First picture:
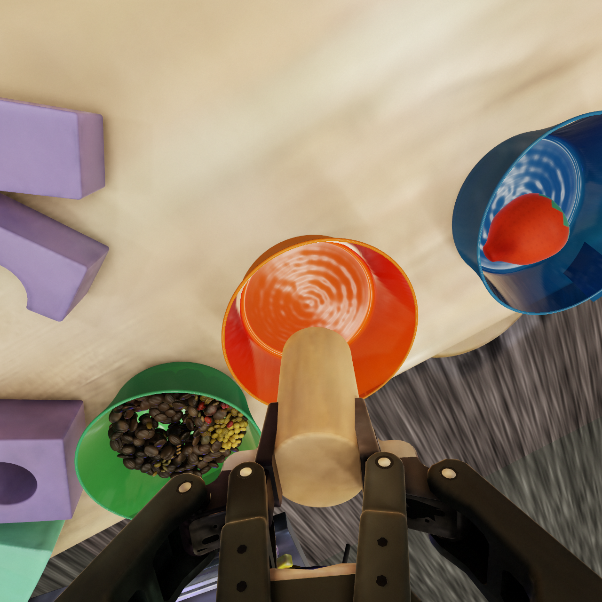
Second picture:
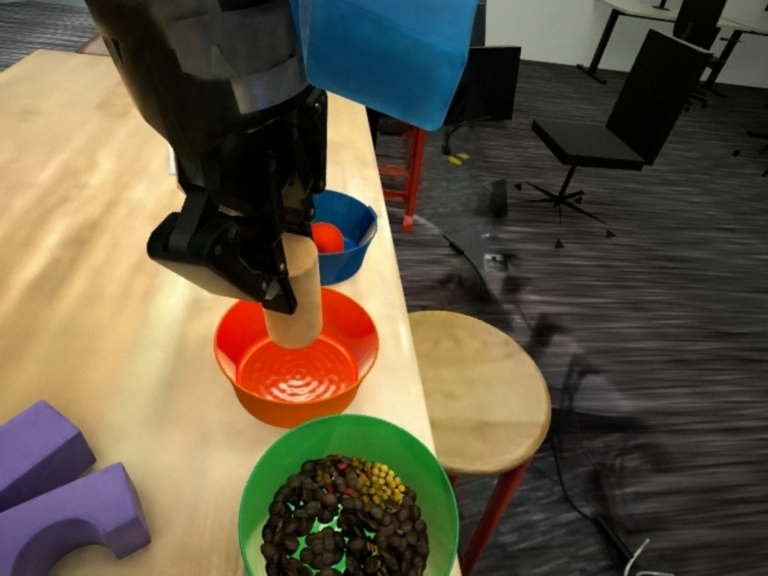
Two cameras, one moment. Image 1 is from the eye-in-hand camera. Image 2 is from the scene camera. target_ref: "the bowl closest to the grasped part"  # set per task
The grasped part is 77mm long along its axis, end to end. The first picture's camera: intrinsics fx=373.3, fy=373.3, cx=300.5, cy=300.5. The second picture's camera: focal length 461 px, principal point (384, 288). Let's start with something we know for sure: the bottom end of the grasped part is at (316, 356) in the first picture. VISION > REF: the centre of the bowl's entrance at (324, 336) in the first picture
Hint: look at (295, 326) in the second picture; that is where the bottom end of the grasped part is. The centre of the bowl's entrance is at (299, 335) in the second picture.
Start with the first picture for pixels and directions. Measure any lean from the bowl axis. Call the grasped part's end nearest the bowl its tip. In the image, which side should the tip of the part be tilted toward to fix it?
Left
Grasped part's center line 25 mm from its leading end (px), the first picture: (315, 384)
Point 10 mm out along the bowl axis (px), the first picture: (327, 344)
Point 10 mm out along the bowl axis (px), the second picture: (299, 326)
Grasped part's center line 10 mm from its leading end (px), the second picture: (293, 318)
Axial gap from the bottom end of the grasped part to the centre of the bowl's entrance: 19 mm
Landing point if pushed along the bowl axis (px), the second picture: (294, 343)
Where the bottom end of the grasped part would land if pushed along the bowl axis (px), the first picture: (310, 338)
